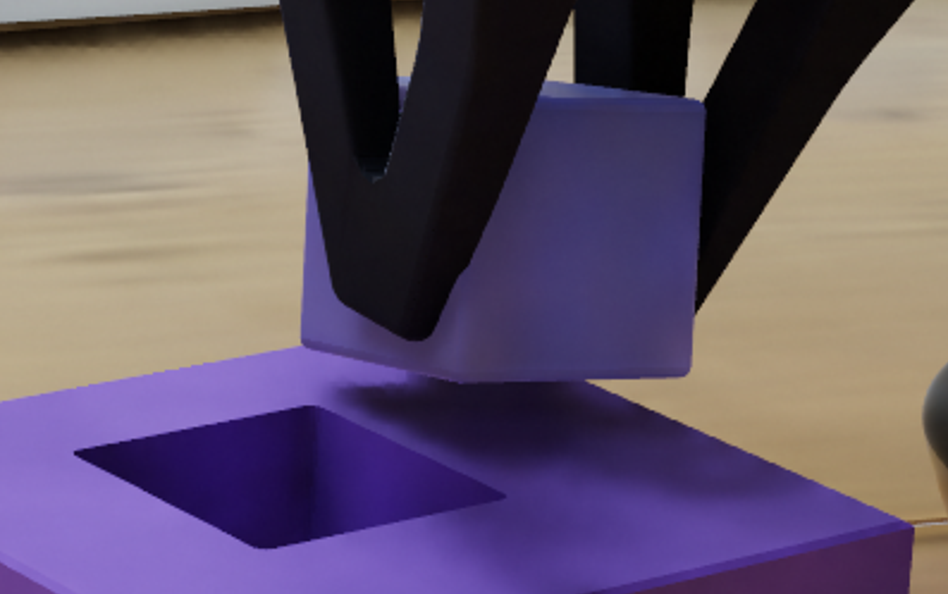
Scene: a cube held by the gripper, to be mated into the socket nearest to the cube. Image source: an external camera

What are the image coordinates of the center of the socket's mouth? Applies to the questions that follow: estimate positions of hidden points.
[289, 474]
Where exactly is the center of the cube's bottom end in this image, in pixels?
[493, 363]
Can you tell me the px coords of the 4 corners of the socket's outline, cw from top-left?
[67, 451], [314, 403], [512, 497], [261, 551]
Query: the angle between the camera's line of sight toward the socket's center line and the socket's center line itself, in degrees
71°
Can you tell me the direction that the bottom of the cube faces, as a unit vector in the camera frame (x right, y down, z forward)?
[-0.05, 0.99, 0.11]
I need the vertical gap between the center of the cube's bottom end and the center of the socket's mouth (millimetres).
5.4 mm
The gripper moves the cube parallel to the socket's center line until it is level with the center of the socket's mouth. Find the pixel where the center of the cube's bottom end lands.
[490, 415]
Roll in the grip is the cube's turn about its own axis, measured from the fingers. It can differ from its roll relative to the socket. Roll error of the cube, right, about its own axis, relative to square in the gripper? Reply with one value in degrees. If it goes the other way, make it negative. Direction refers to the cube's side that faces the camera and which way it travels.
-2
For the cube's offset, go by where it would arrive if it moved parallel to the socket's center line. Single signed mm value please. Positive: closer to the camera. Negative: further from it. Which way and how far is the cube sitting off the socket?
-21.1
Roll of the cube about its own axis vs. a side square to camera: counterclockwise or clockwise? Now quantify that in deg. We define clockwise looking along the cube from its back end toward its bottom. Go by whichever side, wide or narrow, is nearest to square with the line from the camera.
Counterclockwise, 34°
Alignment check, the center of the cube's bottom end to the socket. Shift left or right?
Left
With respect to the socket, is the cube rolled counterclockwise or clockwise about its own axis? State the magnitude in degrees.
Clockwise, 6°
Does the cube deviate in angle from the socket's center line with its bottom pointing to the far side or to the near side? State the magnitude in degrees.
Near side, 12°
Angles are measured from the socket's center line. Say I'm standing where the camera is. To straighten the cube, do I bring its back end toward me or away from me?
Toward
